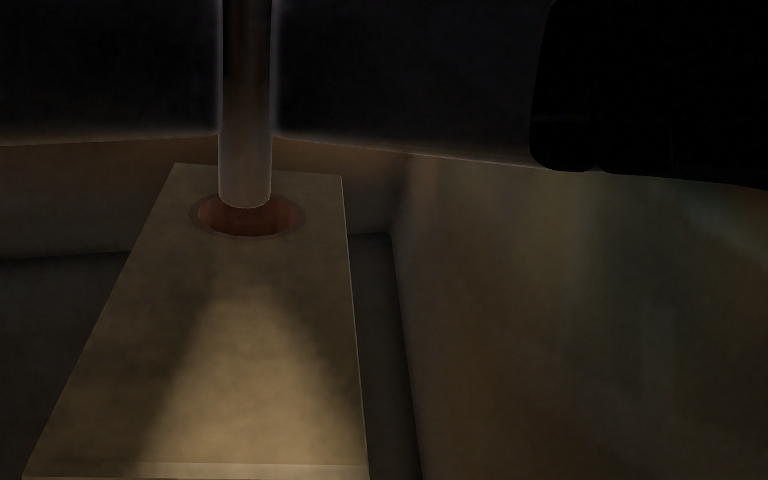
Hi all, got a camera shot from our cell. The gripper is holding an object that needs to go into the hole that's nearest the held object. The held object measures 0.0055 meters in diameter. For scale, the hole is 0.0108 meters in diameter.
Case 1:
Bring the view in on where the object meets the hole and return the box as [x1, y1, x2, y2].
[40, 0, 460, 420]
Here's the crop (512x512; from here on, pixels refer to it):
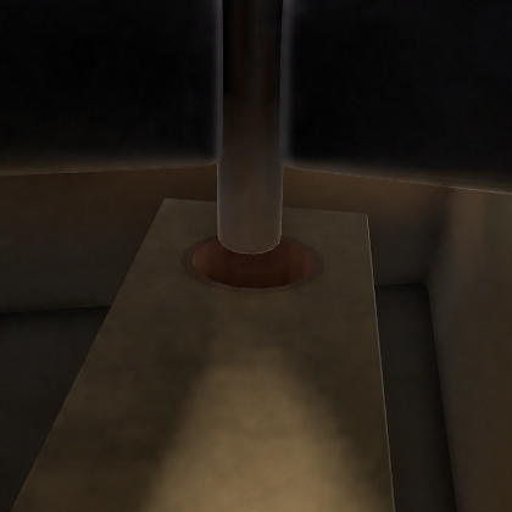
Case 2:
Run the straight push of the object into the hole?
No. Swing the object's rear end 3° further from the camera, pivoting on its leading end. Then guide it straight in.
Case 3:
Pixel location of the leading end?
(249, 242)
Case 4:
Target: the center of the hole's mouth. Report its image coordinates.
(253, 260)
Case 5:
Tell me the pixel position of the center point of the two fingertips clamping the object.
(260, 86)
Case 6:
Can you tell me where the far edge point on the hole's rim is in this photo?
(254, 235)
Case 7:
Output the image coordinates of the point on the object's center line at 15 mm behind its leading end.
(251, 77)
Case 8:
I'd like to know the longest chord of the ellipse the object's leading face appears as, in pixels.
62
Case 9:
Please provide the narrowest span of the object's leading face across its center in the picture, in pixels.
28
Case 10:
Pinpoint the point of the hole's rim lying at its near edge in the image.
(253, 288)
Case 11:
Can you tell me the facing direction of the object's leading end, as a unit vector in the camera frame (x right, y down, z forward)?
[-0.12, 0.86, 0.50]
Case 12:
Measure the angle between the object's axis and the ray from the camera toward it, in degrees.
62
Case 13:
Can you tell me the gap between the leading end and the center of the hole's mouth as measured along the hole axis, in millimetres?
2.1
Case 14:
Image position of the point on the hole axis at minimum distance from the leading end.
(254, 239)
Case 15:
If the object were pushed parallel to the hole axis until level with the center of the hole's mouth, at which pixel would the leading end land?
(249, 263)
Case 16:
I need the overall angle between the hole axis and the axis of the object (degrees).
3
